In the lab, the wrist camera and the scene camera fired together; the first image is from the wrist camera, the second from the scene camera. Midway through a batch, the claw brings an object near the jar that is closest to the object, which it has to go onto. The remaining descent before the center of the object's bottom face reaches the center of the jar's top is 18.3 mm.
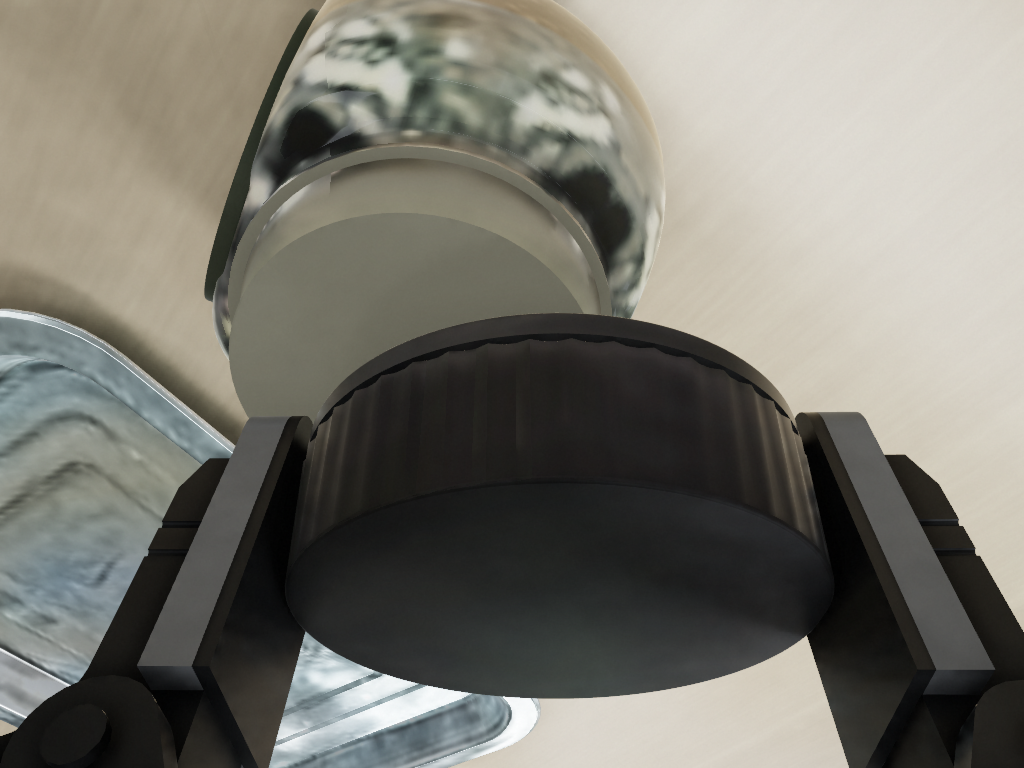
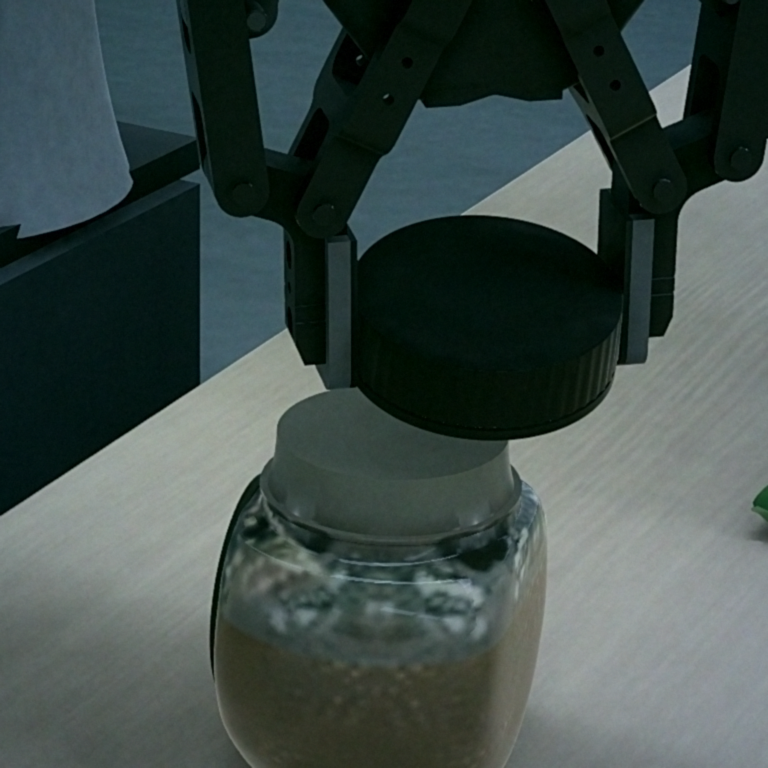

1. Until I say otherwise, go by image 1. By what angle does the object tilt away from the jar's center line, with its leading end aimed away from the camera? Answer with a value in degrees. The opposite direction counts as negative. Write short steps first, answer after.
If it were straight, the object would be seen about 45° from end-on
It's seen about 58° from end-on
Its back end leans 58 - 45 = 13° away from the camera, so its leading end points towards the camera
Final answer: -13

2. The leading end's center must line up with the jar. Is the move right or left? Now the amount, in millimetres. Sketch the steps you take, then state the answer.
Leading end at x=551, y=476, jar at x=415, y=381
Gap along the axis ≈ 18.3 mm
Pushed straight on, it lands at x=545, y=391
Its miss has a component of 130.7 px right
Scale that way ≈ 6.62 px/mm
Offset = 130.7 / 6.62 = 19.7 mm
Final answer: 19.7 mm left

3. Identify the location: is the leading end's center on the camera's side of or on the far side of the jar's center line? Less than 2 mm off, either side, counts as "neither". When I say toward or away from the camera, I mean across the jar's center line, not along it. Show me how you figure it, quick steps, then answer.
Image 1: leading end at x=551, y=476, jar at x=415, y=381
Image 2: leading end at x=479, y=357, jar at x=393, y=430
Let g be the gap along the axis, d the offset away from image 1's camera, and s the offset to the right in image 1
s ≈ 19.8 mm
In image 1 it looks 9.7 mm out along the axis: 0.62 g + 0.78 d - 0.11 s = 9.7
In image 2 it looks 17.5 mm out along the axis: 0.91 g - 0.4 d + 0.05 s = 17.5
Solving: g = 18.4 mm, d = 0.6 mm
Final answer: neither
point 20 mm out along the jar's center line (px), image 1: x=400, y=475
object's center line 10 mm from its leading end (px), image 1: x=552, y=544
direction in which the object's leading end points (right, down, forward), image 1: [0.01, -0.78, 0.62]
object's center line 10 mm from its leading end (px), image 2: x=483, y=322
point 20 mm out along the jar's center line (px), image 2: x=395, y=351
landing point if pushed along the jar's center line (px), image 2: x=476, y=429

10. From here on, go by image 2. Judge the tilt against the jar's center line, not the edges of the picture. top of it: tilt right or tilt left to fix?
left

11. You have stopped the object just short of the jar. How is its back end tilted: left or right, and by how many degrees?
Right, 2°
